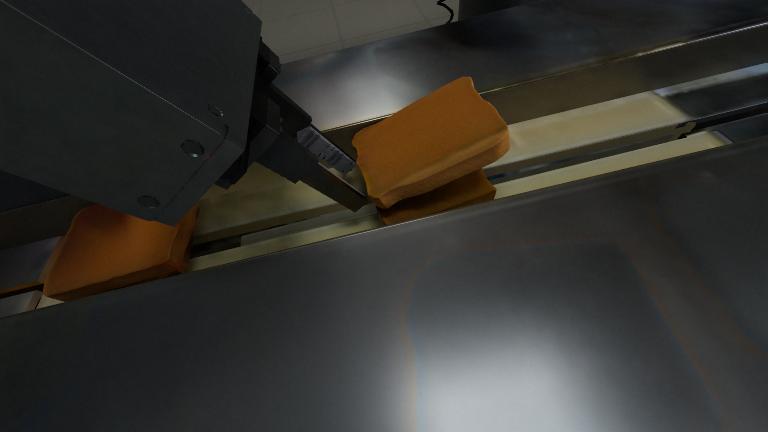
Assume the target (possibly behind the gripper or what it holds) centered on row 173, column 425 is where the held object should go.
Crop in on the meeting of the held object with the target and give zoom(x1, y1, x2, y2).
zoom(260, 10, 530, 280)
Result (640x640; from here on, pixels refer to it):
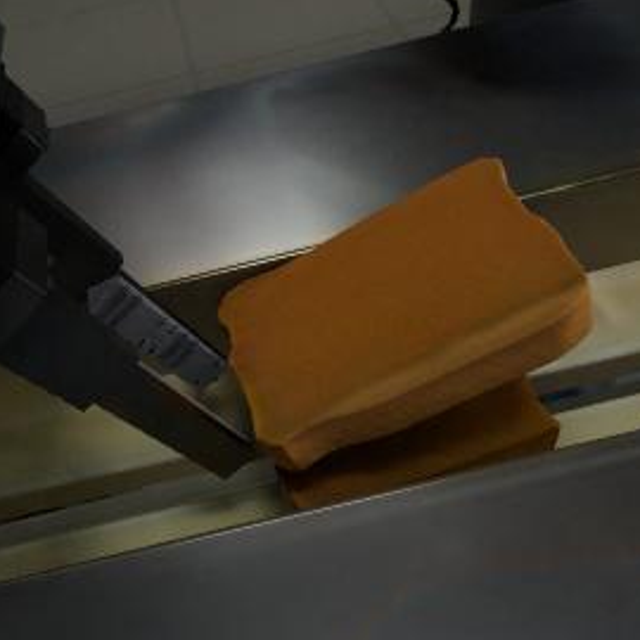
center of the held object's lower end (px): [391, 331]
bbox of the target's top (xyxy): [236, 280, 576, 519]
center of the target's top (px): [392, 387]
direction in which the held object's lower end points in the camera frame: [0.43, 0.54, 0.73]
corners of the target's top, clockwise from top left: [236, 351], [471, 280], [576, 430], [294, 519]
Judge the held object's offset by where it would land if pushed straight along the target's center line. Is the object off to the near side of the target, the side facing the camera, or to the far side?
far
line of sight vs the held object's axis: 50.2°
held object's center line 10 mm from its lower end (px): [379, 305]
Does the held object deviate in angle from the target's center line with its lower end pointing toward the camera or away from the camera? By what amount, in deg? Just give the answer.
1.3° toward
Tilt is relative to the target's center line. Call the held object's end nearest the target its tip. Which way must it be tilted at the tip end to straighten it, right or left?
left
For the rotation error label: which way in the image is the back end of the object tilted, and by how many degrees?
Left, 18.2°
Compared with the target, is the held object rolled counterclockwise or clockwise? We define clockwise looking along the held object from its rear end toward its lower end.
clockwise
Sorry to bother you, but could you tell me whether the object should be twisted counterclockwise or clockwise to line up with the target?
Counterclockwise
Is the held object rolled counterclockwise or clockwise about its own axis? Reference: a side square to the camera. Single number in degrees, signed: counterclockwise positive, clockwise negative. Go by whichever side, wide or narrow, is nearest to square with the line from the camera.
-1.1
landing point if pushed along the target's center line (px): [391, 378]
